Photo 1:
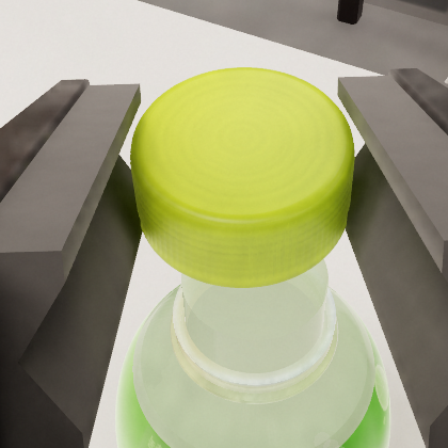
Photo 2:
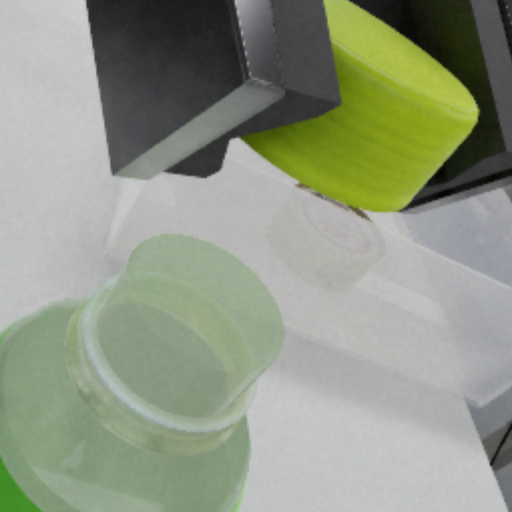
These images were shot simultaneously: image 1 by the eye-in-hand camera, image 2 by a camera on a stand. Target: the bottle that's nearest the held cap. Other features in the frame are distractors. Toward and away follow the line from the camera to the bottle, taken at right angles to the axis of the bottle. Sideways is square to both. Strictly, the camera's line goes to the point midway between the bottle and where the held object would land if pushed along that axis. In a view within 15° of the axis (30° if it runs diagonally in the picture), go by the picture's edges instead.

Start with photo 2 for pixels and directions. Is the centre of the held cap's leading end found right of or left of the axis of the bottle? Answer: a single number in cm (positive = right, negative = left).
-0.28
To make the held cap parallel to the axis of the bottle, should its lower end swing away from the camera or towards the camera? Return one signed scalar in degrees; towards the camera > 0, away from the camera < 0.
-1
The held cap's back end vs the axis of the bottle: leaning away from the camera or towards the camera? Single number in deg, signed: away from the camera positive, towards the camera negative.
1
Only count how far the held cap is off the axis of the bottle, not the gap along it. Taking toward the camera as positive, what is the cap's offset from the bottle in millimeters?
-5.0 mm
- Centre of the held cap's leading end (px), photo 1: (243, 200)
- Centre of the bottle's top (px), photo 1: (254, 276)
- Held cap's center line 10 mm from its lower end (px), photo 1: (241, 152)
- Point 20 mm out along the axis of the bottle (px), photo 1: (255, 201)
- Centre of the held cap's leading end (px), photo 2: (305, 128)
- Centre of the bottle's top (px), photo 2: (208, 297)
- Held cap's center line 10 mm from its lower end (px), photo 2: (355, 57)
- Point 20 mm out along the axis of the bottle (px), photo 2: (284, 195)
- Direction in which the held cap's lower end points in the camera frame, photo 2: [-0.44, 0.69, 0.58]
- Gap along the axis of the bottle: 2.67 cm
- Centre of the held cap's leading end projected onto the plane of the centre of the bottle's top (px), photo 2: (205, 270)
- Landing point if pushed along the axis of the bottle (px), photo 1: (243, 302)
